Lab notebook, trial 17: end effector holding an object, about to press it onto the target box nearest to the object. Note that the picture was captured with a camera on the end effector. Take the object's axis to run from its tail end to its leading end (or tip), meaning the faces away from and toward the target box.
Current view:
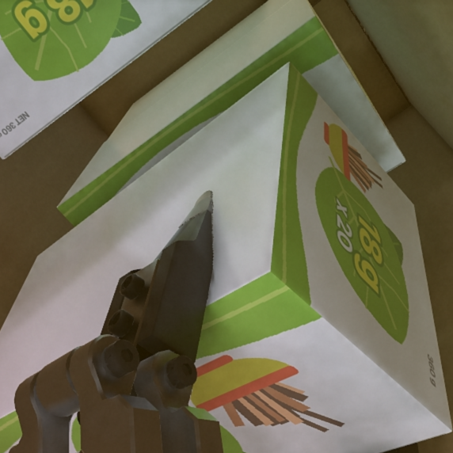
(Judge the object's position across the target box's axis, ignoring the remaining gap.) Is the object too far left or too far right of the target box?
left
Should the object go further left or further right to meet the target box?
right
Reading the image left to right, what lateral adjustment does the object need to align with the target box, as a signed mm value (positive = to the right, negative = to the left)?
+3.4 mm
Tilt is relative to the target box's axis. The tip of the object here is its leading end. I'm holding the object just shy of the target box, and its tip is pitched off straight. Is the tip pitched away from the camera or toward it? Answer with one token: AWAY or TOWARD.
TOWARD
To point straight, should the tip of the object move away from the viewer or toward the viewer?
away
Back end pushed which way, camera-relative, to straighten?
Toward the camera.
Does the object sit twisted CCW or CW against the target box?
It sits twisted 5° CCW.
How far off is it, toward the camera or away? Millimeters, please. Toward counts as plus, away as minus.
-6.8 mm
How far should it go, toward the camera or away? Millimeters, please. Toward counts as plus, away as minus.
+6.8 mm
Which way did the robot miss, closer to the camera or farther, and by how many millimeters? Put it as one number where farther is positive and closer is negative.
+6.8 mm
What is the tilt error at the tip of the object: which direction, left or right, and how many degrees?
Right, 2°
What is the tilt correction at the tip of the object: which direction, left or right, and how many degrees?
Left, 2°
